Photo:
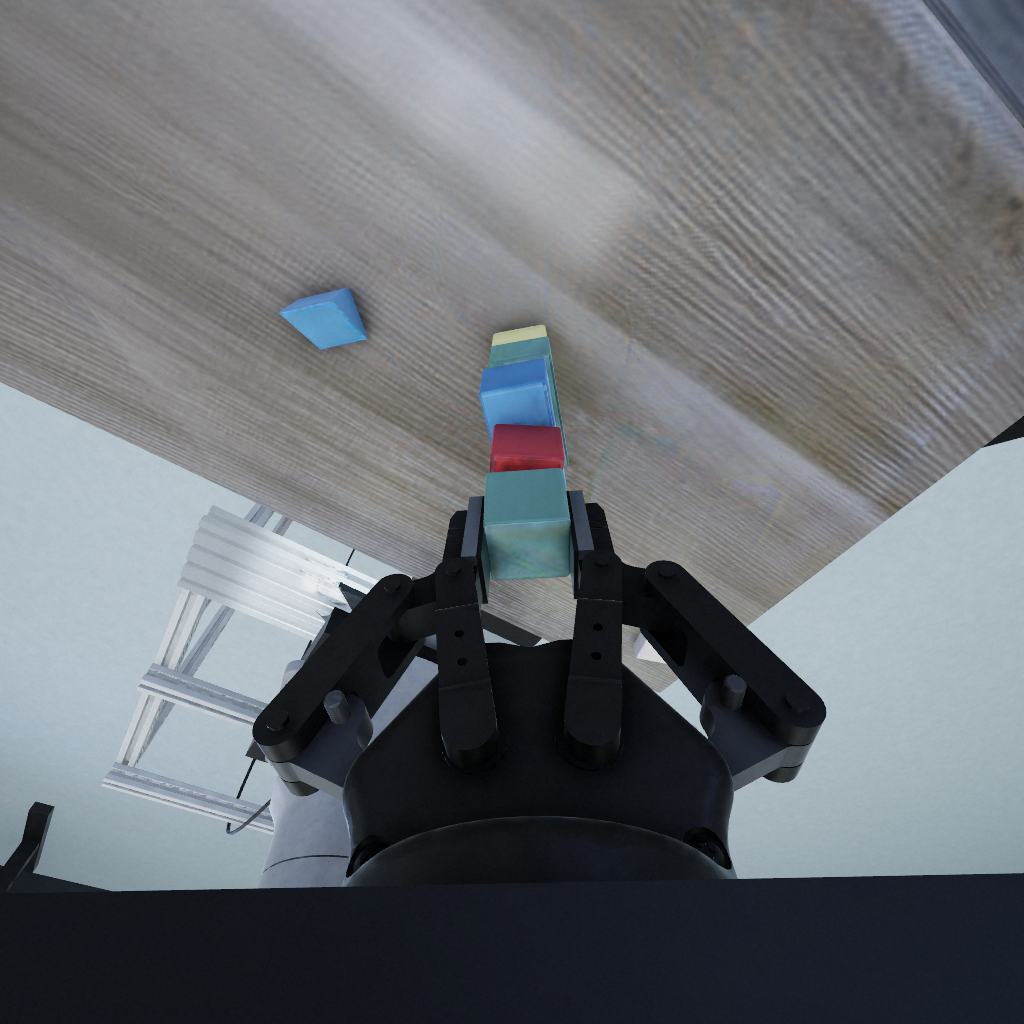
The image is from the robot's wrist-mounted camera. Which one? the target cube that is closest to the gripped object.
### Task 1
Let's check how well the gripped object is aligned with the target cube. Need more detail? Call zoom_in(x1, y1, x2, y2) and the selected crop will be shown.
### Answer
zoom_in(440, 390, 620, 570)
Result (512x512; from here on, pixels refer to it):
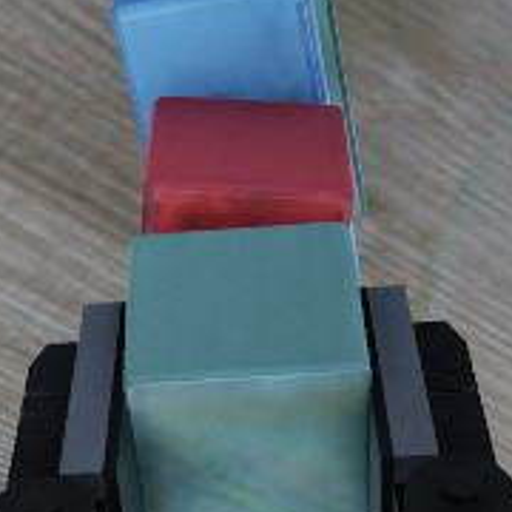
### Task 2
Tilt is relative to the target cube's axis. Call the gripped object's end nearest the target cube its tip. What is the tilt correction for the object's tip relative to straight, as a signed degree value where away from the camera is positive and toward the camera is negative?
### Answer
+8.8°
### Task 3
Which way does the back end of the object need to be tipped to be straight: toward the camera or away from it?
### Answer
The back end needs to be tipped toward the camera.
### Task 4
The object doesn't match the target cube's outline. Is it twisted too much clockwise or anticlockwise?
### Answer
anticlockwise
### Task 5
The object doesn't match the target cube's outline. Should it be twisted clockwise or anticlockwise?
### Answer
clockwise
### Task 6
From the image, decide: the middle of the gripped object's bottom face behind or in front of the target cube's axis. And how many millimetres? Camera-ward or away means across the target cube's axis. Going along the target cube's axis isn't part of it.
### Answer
0 mm
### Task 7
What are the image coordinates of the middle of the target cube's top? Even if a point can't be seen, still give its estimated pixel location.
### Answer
(242, 279)
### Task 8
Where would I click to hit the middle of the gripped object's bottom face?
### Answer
(244, 310)
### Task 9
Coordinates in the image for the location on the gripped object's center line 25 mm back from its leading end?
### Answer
(249, 442)
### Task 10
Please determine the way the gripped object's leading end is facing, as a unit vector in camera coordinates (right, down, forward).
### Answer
[0.00, -0.68, 0.73]
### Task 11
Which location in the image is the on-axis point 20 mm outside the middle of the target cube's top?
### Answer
(242, 359)
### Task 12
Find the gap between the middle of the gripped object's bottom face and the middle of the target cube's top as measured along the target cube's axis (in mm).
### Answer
8 mm
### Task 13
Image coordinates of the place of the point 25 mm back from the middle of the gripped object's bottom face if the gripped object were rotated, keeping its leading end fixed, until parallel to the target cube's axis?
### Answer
(245, 419)
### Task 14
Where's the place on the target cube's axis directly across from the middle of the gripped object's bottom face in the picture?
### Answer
(242, 308)
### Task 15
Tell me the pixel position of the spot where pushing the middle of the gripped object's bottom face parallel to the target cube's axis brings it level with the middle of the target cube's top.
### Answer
(244, 281)
